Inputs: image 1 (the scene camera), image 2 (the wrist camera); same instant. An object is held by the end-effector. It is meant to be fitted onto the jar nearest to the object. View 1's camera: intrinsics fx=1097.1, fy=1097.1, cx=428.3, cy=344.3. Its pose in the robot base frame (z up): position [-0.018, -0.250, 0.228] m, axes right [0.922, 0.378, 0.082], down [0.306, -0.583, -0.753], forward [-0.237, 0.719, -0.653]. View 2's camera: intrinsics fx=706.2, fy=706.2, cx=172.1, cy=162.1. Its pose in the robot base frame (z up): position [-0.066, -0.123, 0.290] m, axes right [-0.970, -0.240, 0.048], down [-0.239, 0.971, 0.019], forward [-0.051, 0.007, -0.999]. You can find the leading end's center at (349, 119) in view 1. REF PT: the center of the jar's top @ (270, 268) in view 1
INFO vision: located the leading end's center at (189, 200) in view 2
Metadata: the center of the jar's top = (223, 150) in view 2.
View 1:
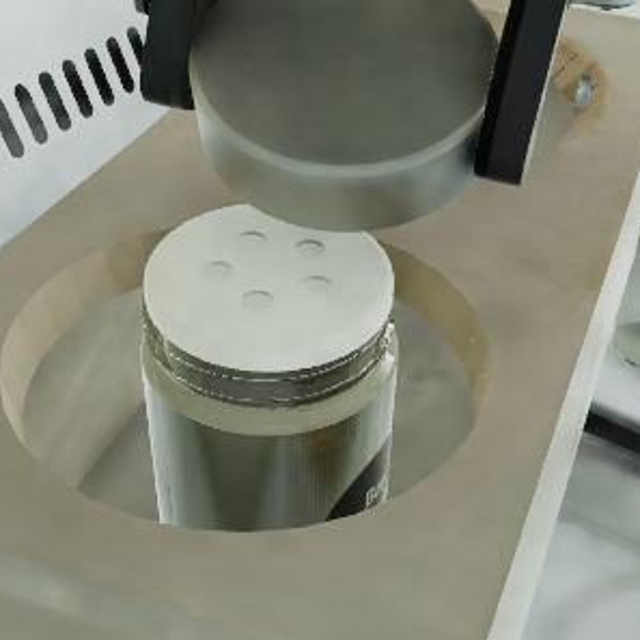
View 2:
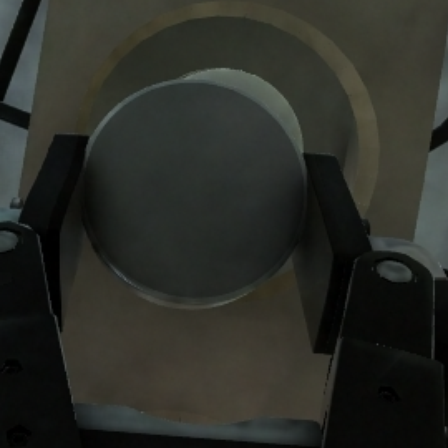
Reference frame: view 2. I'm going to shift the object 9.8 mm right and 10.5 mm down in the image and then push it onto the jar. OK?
Not yet. That move goes the wrong way. Swing the object's tail end 17° down in the image, pivoting on its leading end. Shift the object 9.8 mm right and 10.5 mm up in the image. Then push it straight on.
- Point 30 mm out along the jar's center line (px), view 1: (267, 98)
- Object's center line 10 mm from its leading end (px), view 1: (347, 69)
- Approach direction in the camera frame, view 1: [-0.08, 0.75, 0.65]
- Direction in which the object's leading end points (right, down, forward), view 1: [-0.03, 0.54, 0.84]
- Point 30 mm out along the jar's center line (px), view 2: (241, 150)
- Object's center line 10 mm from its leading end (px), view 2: (193, 189)
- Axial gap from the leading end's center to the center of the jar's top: 22.6 mm
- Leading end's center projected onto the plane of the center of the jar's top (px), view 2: (182, 193)
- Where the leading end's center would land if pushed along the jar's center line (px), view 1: (344, 240)
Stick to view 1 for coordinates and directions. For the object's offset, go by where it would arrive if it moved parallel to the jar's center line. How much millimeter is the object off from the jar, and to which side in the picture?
11.9 mm to the right
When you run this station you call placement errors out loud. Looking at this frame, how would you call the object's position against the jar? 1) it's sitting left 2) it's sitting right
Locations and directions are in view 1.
2
